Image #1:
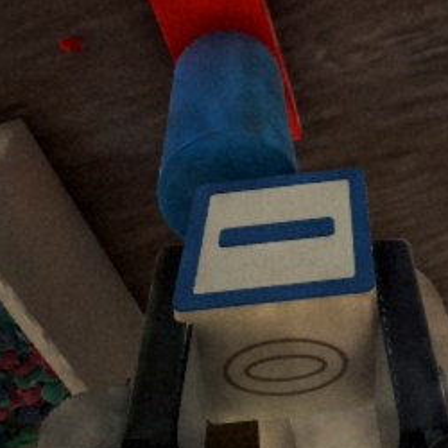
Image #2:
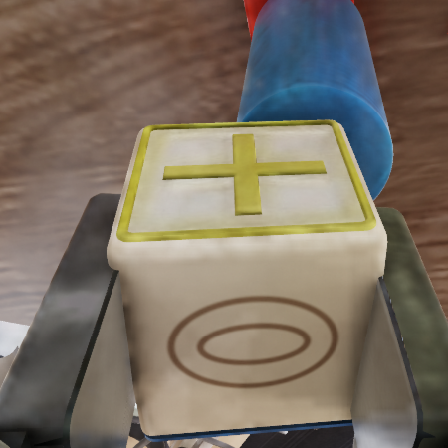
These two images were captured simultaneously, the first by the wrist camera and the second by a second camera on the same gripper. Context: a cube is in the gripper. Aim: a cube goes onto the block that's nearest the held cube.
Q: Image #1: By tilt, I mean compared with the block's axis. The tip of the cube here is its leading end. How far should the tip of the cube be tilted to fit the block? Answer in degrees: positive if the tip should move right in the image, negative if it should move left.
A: -4°
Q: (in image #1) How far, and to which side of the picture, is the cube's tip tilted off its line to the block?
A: 4° to the right
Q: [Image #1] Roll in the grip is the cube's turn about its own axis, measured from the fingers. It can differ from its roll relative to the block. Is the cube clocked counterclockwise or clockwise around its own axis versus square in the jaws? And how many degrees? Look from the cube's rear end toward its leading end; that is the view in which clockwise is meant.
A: 5° counterclockwise
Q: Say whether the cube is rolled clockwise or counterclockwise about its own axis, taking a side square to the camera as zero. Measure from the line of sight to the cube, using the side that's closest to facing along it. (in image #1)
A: counterclockwise
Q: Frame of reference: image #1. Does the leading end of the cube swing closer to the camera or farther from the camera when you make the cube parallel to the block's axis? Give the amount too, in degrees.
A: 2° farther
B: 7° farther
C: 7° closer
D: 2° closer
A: B
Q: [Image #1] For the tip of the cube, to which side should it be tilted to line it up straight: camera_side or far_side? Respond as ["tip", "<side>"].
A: ["tip", "far_side"]
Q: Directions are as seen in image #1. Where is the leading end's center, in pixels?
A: (289, 238)
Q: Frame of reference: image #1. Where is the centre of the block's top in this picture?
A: (230, 197)
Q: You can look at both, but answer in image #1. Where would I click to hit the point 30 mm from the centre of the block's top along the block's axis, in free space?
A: (231, 293)
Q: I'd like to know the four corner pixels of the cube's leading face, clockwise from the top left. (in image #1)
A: (195, 181), (363, 165), (370, 287), (225, 300)
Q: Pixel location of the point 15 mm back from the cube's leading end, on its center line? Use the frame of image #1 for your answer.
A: (290, 298)
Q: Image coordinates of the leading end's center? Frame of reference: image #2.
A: (246, 210)
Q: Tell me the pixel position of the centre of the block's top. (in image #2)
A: (313, 164)
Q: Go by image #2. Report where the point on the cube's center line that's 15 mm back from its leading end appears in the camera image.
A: (245, 266)
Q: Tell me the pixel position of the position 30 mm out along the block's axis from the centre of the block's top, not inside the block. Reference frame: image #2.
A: (316, 279)
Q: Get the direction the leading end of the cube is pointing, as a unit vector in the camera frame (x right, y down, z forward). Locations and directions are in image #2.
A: [-0.11, -0.53, 0.84]
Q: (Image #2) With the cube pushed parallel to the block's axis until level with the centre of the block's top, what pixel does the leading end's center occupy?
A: (252, 158)
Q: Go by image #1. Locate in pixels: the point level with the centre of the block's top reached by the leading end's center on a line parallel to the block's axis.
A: (283, 194)
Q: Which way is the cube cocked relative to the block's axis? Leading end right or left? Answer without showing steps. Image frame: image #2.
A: left
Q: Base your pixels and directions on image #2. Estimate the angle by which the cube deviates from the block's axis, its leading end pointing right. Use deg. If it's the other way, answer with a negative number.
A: -4
